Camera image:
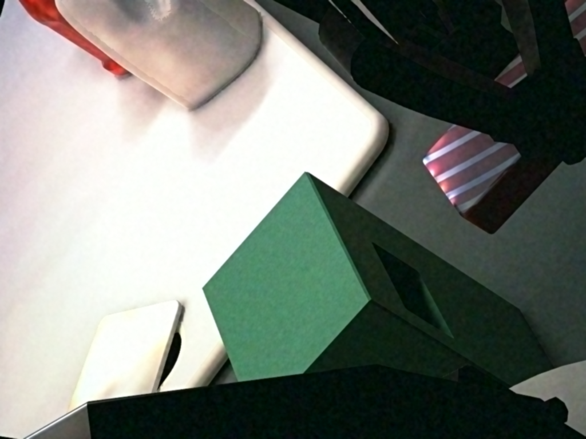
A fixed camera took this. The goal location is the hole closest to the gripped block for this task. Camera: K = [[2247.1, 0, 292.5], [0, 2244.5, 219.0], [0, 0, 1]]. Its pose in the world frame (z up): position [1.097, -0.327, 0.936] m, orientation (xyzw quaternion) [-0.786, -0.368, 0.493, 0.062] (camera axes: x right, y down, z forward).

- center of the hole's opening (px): [412, 289]
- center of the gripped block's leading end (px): [455, 198]
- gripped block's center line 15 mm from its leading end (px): [497, 152]
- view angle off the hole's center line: 75°
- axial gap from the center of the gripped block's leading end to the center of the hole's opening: 21.7 mm
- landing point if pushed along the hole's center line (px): [396, 263]
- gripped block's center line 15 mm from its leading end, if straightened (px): [497, 152]
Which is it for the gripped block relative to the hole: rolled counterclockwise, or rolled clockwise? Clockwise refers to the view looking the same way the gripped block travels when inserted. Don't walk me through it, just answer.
counterclockwise
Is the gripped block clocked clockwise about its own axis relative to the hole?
no
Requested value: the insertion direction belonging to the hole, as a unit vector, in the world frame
[0.00, -1.00, 0.00]
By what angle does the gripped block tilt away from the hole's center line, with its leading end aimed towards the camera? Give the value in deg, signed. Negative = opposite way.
1
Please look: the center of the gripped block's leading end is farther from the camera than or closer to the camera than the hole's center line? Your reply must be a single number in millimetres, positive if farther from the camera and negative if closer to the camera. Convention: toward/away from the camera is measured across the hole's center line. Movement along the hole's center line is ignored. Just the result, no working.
8.4
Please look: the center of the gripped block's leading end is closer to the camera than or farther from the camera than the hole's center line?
farther
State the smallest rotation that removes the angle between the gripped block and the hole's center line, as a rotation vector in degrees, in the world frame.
[1, 0, 0]
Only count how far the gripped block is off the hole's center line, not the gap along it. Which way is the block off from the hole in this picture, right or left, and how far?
Left, 7.0 mm
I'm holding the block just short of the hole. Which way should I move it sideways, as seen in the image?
Right.
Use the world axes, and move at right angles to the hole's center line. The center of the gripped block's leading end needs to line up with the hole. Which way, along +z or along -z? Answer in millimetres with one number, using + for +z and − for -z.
-1.0
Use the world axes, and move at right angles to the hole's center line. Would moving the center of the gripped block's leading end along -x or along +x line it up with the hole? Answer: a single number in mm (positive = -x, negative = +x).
-10.9
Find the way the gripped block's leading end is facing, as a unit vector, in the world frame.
[0.00, -1.00, 0.01]
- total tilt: 1°
